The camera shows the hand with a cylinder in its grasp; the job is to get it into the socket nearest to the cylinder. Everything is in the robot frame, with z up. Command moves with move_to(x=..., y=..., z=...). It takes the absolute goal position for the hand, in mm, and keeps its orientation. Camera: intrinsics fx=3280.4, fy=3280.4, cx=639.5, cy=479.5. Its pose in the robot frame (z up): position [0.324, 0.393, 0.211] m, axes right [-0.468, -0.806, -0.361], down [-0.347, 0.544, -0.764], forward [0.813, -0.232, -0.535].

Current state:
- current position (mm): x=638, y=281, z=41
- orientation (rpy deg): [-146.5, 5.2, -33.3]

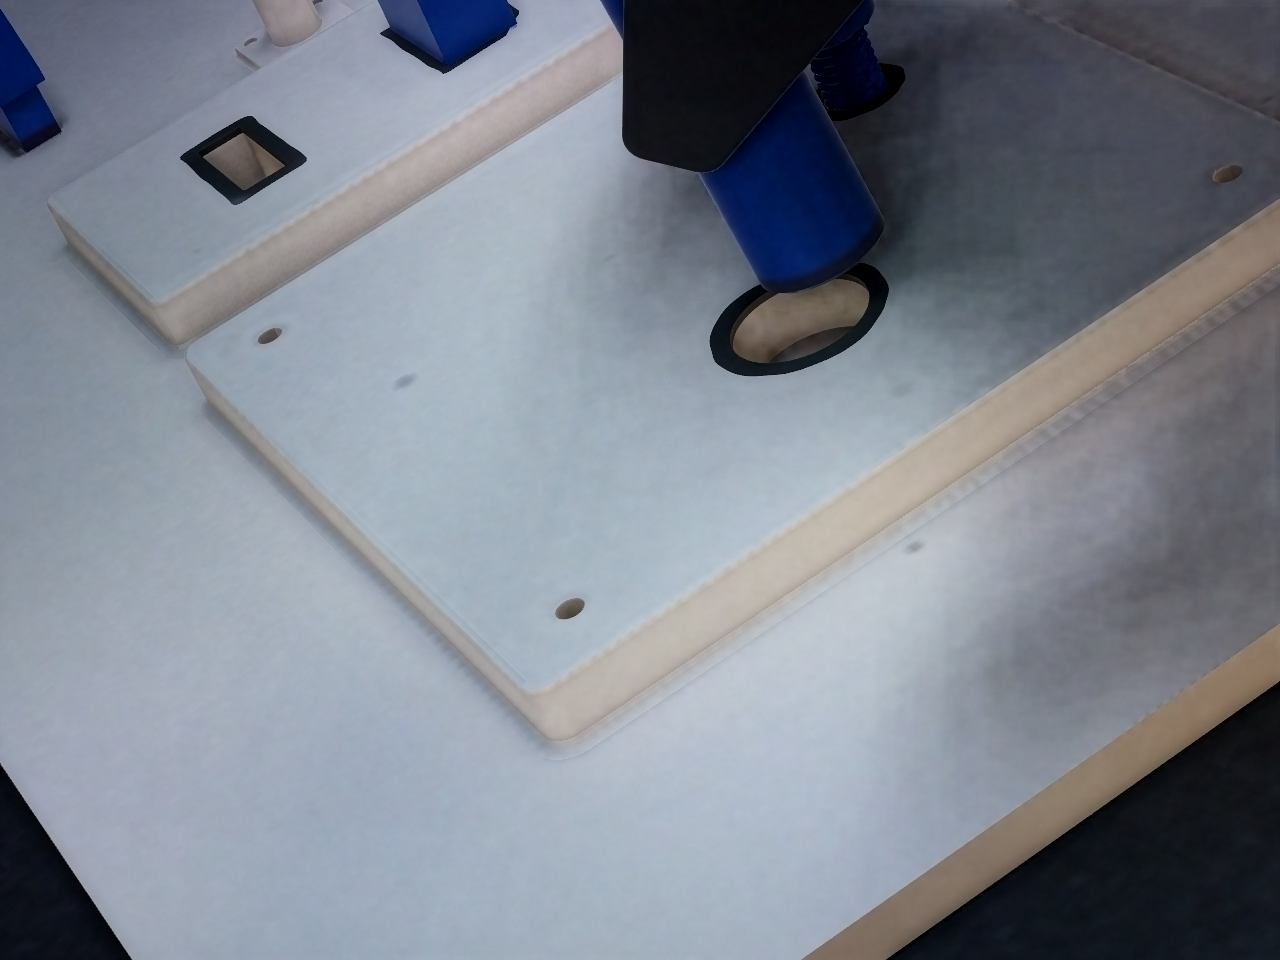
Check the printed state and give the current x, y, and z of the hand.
x=638, y=281, z=41
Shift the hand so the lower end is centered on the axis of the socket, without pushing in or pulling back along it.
move_to(x=637, y=287, z=41)
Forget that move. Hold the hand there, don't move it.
move_to(x=638, y=281, z=41)
